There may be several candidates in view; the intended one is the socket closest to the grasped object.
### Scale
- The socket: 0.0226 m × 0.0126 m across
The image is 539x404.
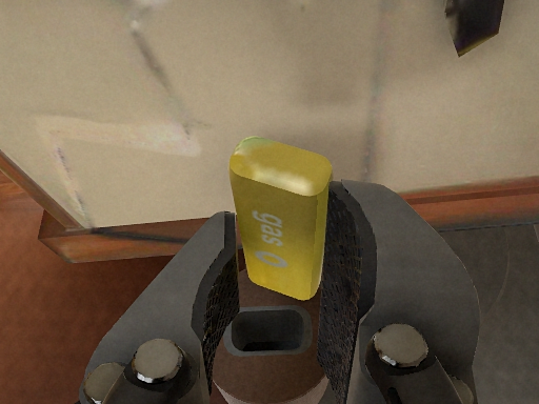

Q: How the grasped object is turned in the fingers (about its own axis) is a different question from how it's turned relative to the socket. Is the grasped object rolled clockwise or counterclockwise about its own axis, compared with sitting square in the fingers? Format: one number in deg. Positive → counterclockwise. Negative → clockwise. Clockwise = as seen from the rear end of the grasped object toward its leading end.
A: -20

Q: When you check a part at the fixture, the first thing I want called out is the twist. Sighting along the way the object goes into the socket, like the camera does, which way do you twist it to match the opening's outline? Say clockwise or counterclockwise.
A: counterclockwise

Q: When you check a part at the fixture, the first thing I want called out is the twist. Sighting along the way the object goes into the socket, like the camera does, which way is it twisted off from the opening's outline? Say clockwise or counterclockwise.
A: clockwise

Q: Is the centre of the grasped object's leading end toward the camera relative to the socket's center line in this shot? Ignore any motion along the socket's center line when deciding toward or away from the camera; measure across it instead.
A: no

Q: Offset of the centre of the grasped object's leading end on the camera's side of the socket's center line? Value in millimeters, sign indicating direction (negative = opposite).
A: -11.2
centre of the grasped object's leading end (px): [284, 278]
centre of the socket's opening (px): [267, 330]
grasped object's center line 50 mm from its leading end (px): [281, 191]
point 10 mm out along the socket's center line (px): [266, 320]
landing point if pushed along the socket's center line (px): [285, 293]
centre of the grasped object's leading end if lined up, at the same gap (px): [265, 316]
